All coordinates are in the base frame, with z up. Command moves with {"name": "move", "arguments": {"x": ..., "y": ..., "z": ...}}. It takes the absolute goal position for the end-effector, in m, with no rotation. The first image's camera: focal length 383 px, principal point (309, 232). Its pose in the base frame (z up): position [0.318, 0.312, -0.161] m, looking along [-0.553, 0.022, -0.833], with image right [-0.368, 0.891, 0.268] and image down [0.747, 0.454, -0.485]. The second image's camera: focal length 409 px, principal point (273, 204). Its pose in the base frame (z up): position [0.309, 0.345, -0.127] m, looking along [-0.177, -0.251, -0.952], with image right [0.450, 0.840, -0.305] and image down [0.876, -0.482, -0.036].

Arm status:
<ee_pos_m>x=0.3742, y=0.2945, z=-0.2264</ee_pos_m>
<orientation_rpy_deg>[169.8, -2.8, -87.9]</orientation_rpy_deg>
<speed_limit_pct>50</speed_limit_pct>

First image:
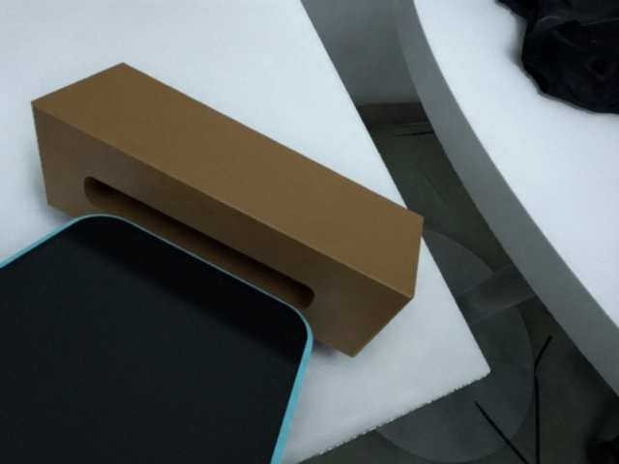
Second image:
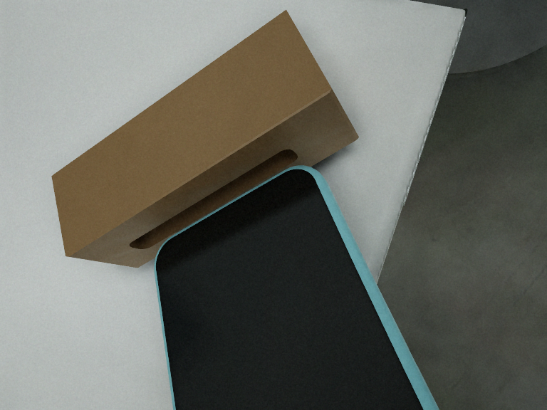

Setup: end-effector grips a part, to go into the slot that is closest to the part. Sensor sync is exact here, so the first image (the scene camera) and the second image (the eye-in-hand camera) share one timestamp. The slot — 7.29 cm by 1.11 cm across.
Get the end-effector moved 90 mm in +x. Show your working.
Now at x=0.3742, y=0.2945, z=-0.2264
Move by x=0.0900, y=0.0000, z=0.0000
x: 0.3742 + 0.0900 = 0.4642
y: 0.2945 + 0.0000 = 0.2945
z: -0.2264 + 0.0000 = -0.2264
So: {"name": "move", "arguments": {"x": 0.4642, "y": 0.2945, "z": -0.2264}}
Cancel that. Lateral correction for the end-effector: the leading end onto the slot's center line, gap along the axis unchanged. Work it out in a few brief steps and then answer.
Now at x=0.3742, y=0.2945, z=-0.2264
Move by x=-0.0012, y=-0.0051, z=0.0046
x: 0.3742 - 0.0012 = 0.3730
y: 0.2945 - 0.0051 = 0.2894
z: -0.2264 + 0.0046 = -0.2218
So: {"name": "move", "arguments": {"x": 0.3730, "y": 0.2894, "z": -0.2218}}
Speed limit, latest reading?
50%
